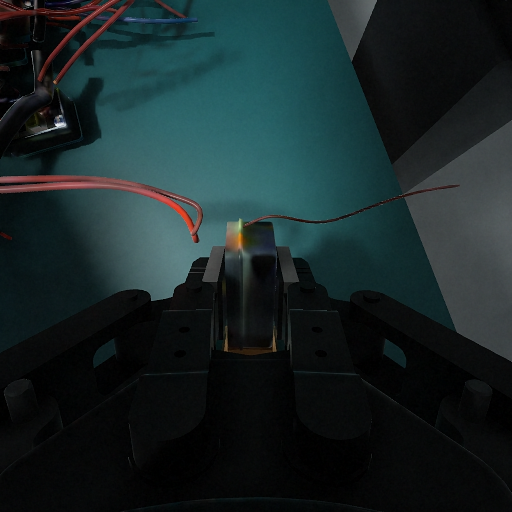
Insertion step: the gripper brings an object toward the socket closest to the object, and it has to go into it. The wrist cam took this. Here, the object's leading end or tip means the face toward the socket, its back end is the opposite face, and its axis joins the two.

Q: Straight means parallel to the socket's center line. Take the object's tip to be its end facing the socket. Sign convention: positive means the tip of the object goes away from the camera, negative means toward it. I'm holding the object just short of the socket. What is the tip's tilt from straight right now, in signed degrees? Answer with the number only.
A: 19
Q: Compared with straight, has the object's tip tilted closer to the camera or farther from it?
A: Farther from the camera.
